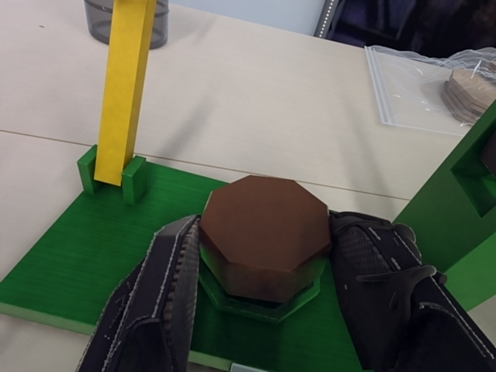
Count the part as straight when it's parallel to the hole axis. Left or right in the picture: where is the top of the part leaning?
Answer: Left

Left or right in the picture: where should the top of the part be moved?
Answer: Right

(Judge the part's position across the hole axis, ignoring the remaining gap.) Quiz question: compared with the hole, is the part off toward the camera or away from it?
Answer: Toward it
